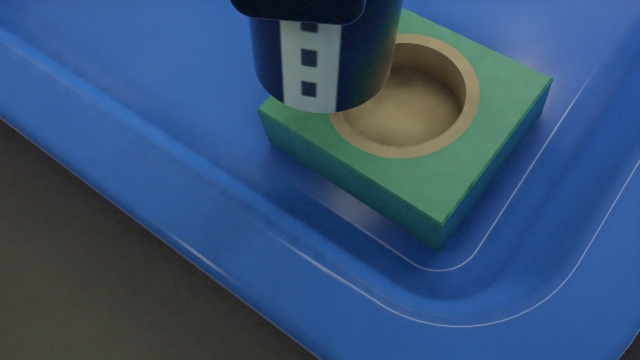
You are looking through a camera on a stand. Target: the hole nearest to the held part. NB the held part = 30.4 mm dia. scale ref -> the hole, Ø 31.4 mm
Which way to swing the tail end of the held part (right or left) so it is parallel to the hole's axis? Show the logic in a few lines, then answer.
Leading end at (322, 60)
10 mm back along its center line: (323, 28)
If it were straight, that would be at (315, 29)
The difference has a component of 7.6 px right
At about 4.82 px/mm, that's 7.6 / 4.82 = 1.6 mm
Its tail end leans asin(1.6 / 10) = 9° that way, so its leading end points left
So: Left

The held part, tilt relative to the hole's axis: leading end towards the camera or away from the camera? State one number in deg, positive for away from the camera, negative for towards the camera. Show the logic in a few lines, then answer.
Leading end at (322, 60)
10 mm back along its center line: (323, 28)
If it were straight, that would be at (315, 29)
The difference has a component of 1.1 px away from the camera
At about 3.64 px/mm, that's 1.1 / 3.64 = 0.3 mm
Its tail end leans asin(0.3 / 10) = 2° that way, so its leading end points towards the camera
So: -2

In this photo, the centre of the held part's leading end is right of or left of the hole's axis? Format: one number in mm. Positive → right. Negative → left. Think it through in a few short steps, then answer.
Leading end at (322, 60), hole at (400, 92)
Gap along the axis ≈ 18.0 mm
Pushed straight in, it lands at (332, 107)
Its miss has a component of 70.3 px left
Scale that way ≈ 4.05 px/mm
Offset = 70.3 / 4.05 = 17.4 mm
So: -17.4

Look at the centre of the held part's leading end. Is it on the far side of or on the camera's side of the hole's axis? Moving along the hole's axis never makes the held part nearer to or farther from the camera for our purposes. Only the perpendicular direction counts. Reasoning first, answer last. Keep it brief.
Leading end at (322, 60), hole at (400, 92)
Gap along the axis ≈ 18.0 mm
Pushed straight in, it lands at (332, 107)
Its miss has a component of 6.6 px towards the camera
Scale that way ≈ 3.29 px/mm
Offset = 6.6 / 3.29 = 2.0 mm
So: Camera's side
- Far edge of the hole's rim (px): (393, 43)
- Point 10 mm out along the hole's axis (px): (400, 66)
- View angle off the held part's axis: 42°
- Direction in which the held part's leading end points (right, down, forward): [-0.02, 0.51, 0.86]
